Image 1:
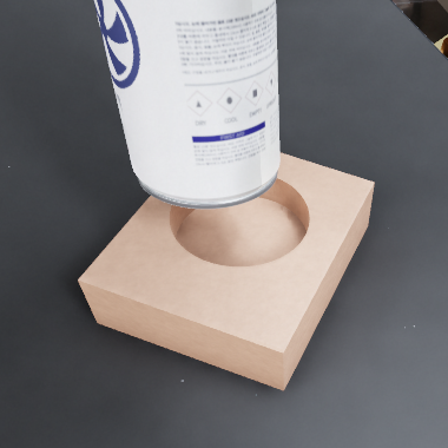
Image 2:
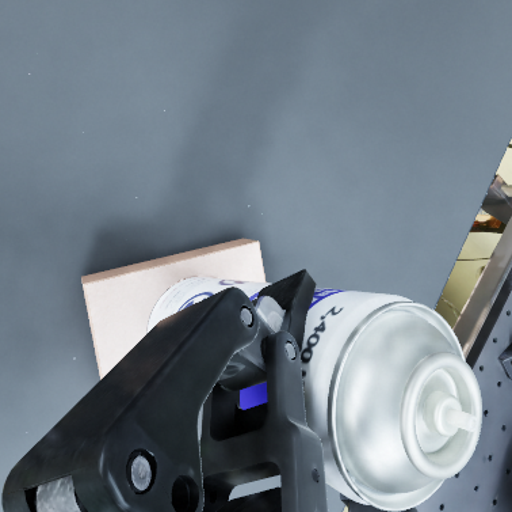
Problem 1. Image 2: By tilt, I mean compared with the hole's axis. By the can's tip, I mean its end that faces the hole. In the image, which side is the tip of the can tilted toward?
Left

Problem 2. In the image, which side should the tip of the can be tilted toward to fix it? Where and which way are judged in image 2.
Right

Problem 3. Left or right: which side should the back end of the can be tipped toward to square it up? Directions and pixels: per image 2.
Left

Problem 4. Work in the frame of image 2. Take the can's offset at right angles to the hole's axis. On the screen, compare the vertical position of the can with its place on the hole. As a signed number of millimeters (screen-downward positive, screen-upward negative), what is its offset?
-5.9 mm

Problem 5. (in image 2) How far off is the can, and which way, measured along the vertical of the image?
5.9 mm toward the top

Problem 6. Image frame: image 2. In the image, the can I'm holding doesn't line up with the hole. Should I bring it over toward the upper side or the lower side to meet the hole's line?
lower

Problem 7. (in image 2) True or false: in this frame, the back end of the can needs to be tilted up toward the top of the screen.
False

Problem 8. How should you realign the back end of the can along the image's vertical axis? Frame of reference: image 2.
Tilt it down

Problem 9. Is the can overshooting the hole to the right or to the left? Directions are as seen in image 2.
left
